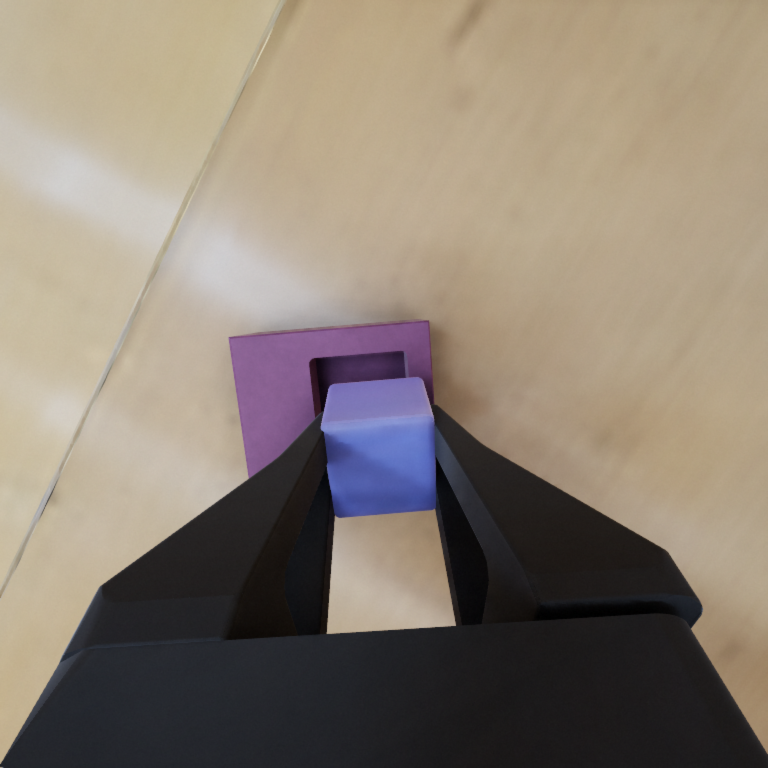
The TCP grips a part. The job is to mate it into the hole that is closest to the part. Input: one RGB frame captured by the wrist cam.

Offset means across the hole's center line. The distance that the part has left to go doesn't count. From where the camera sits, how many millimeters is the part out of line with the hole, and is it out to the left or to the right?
5.5 mm, to the right

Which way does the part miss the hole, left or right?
right

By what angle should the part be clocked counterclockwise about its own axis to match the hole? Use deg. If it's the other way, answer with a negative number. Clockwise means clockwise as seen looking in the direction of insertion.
-0.1

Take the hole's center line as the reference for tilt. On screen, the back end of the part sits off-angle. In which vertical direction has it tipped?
Down

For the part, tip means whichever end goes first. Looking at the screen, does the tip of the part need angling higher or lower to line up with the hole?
Lower

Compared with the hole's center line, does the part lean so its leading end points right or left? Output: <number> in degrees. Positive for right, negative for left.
-0.5

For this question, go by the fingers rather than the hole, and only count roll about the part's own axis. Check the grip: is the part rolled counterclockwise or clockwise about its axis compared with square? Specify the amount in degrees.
1.5 deg counterclockwise

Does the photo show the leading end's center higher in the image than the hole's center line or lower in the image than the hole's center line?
Lower

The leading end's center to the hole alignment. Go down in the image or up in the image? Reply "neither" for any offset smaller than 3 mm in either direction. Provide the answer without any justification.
Up
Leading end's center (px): (379, 422)
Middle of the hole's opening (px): (362, 405)
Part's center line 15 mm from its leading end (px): (380, 448)
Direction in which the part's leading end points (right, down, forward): [-0.03, -0.41, 0.91]

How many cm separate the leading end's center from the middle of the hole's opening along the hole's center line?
Unclear when looking along the axis: probably 0.10 to 1.60 cm. A side view would settle it.
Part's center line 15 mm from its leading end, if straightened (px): (380, 435)
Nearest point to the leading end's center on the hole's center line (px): (361, 409)
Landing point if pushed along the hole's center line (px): (379, 417)
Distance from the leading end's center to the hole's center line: 0.69 cm
